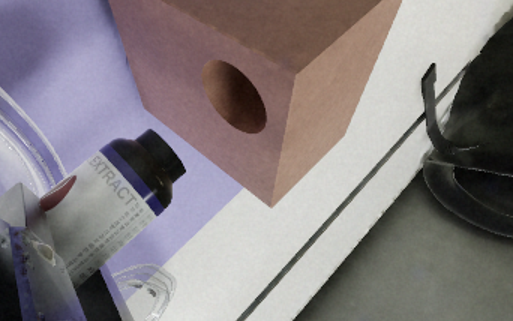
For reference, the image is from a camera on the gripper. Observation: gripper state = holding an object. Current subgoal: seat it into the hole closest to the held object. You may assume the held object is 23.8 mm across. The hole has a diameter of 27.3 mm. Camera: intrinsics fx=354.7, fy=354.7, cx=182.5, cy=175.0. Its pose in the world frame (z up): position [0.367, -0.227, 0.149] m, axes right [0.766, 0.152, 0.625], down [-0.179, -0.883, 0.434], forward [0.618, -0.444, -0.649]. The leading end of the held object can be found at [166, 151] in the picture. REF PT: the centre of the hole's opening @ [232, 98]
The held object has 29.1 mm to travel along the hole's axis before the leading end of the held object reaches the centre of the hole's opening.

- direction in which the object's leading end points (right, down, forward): [0.74, -0.65, 0.17]
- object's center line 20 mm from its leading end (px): [110, 198]
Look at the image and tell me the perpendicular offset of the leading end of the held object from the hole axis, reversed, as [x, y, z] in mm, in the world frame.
[2.2, -3.3, -3.4]
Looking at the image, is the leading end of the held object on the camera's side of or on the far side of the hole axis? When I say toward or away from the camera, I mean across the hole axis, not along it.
camera's side
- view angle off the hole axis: 60°
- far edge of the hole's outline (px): [217, 111]
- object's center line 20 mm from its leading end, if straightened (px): [110, 197]
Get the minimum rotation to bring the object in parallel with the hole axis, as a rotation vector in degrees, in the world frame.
[-2, 3, -5]
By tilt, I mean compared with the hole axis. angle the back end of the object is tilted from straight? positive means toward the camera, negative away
-6°
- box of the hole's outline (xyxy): [201, 59, 266, 133]
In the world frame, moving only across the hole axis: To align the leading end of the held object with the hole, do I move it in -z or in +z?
-z
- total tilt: 6°
